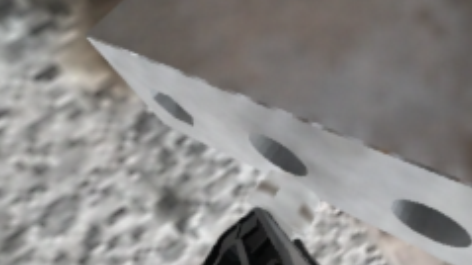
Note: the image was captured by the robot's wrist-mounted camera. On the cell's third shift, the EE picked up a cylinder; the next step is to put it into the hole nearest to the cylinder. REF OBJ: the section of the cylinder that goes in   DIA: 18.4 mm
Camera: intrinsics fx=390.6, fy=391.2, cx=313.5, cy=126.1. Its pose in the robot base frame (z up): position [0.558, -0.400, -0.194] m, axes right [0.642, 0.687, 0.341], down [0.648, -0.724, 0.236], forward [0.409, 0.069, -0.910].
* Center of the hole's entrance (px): [277, 155]
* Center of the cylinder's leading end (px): [295, 186]
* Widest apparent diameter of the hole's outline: 70 px
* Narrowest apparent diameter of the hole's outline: 21 px
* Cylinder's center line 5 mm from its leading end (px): [285, 201]
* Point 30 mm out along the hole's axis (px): [214, 246]
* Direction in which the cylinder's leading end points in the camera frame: [0.50, -0.77, 0.39]
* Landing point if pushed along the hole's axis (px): [305, 170]
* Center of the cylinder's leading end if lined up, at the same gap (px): [266, 171]
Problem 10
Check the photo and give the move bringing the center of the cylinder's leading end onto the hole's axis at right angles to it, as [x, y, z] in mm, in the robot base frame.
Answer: [-6.7, -2.6, -6.4]
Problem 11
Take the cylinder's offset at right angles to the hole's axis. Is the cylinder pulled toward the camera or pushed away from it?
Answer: pulled
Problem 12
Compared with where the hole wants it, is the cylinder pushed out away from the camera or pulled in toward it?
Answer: Pulled in
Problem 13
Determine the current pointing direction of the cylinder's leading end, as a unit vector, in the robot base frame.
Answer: [-0.02, 0.93, -0.37]
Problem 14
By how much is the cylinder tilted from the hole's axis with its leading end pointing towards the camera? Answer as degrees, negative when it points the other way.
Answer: 0.8
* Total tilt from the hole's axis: 1.2 deg
